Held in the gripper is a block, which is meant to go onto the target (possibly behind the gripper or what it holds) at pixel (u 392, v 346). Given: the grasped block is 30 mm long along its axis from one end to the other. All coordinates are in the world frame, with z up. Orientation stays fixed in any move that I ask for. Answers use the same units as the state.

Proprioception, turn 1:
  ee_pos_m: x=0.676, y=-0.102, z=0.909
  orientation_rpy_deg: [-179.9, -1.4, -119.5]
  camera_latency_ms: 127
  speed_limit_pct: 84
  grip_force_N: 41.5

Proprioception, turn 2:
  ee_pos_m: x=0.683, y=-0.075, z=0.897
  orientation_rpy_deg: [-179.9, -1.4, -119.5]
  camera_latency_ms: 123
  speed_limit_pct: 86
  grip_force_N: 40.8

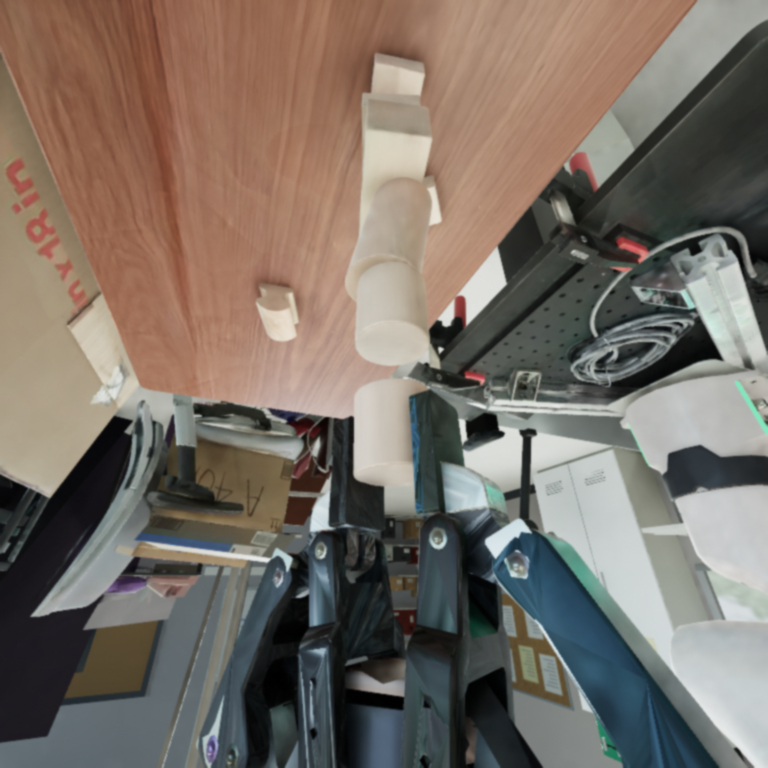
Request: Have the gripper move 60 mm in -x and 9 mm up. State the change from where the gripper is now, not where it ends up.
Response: x=-0.060, y=0.000, z=0.009
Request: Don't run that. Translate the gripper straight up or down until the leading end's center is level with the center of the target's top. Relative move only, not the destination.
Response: x=0.000, y=0.000, z=-0.018
